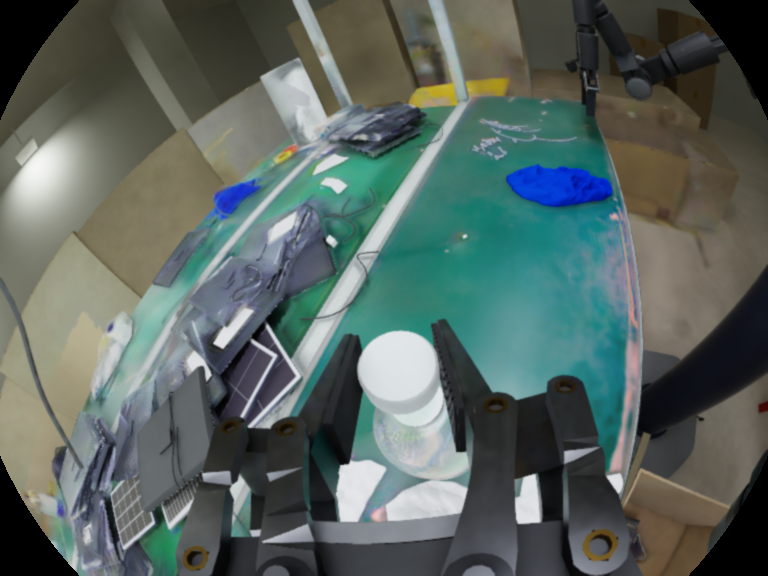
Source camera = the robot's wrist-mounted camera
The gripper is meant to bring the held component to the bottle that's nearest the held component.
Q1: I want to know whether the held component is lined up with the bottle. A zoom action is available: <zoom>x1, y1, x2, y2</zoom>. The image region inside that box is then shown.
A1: <zoom>330, 340, 470, 480</zoom>
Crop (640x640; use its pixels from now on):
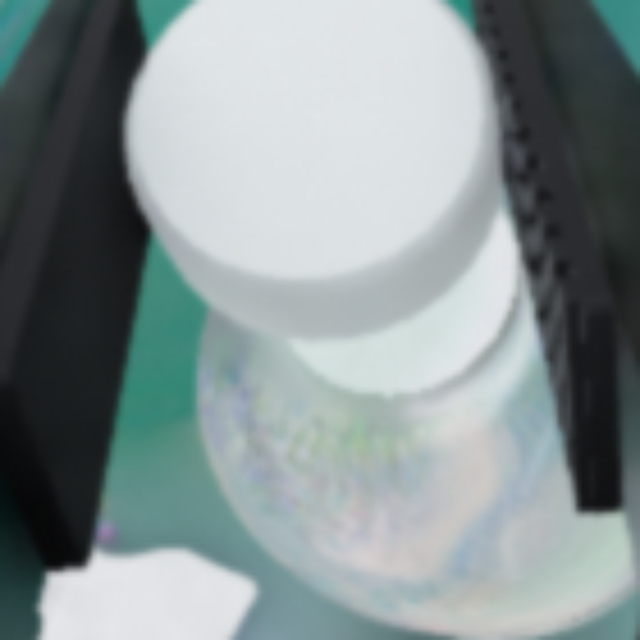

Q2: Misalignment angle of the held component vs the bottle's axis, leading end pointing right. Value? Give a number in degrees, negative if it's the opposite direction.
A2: -8

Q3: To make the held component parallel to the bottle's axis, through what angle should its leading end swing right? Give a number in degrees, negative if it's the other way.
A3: 8

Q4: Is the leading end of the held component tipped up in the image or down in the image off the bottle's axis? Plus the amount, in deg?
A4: 1° down

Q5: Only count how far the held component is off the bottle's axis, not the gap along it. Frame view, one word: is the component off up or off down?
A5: up

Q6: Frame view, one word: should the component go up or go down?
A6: down

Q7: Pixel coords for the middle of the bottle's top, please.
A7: (392, 274)

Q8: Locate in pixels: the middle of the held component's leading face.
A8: (327, 177)

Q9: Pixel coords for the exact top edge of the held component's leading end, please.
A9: (323, 24)

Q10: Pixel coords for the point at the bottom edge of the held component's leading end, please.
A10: (332, 344)

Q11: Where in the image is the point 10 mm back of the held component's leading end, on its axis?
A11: (315, 140)

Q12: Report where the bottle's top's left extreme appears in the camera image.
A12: (271, 287)

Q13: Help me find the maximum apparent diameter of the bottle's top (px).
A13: 250

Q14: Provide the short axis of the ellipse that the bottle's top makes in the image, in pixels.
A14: 229

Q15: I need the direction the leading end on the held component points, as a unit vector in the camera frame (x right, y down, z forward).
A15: [0.17, 0.62, 0.76]

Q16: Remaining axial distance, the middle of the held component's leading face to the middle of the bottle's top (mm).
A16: 28.0 mm

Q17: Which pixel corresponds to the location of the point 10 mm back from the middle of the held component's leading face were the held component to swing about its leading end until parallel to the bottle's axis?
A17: (301, 143)

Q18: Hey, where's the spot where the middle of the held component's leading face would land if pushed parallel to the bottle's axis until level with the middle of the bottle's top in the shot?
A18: (387, 251)
